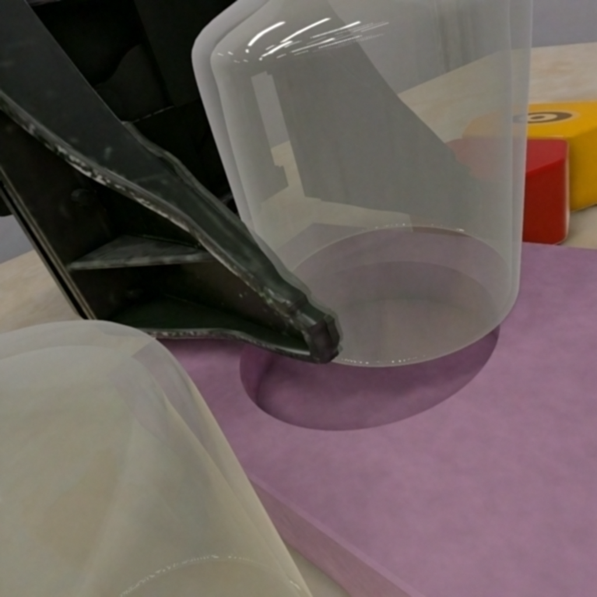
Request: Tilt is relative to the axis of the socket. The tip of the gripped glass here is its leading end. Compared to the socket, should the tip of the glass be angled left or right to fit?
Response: Right.

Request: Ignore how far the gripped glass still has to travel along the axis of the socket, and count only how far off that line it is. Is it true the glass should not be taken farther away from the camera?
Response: Yes

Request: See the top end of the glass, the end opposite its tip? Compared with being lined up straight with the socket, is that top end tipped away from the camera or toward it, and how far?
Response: Toward the camera, 3 degrees.

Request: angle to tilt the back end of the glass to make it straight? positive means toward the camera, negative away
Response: -3°

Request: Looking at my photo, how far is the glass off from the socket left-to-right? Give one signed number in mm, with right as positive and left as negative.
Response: +10.5 mm

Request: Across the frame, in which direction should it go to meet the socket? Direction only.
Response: left

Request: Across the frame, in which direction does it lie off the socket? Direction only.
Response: right
